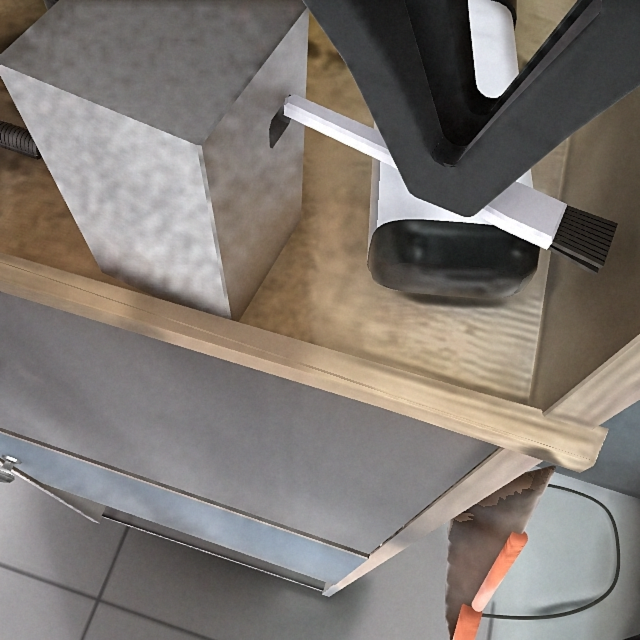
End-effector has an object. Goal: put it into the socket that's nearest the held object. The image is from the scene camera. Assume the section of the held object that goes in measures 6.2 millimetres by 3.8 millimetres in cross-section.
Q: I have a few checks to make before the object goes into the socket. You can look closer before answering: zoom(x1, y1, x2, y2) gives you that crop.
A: zoom(240, 0, 450, 210)
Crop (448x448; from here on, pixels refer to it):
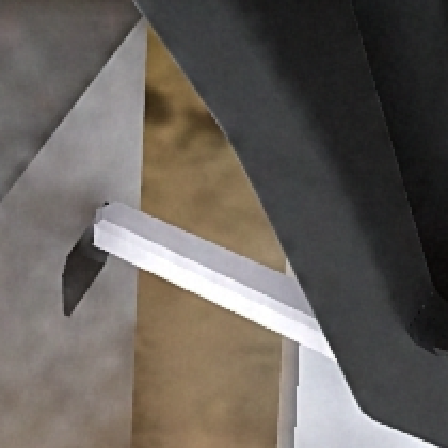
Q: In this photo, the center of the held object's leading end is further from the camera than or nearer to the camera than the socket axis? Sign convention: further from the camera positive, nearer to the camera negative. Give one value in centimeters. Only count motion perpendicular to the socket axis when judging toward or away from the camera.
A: -0.17
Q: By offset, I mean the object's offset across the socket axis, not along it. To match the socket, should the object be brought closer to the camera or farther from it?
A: Farther
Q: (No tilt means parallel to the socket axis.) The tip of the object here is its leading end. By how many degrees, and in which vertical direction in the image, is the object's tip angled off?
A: 3° up
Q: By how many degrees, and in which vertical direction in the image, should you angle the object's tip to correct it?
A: 3° down
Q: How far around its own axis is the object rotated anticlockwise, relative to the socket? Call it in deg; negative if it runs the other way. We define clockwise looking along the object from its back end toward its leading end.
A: -3
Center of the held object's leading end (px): (96, 219)
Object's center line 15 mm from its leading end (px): (227, 278)
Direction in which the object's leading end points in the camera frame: [-0.88, -0.45, 0.14]
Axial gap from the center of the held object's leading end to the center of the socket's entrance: 0.01 cm
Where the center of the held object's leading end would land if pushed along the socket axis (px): (95, 218)
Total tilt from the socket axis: 3°
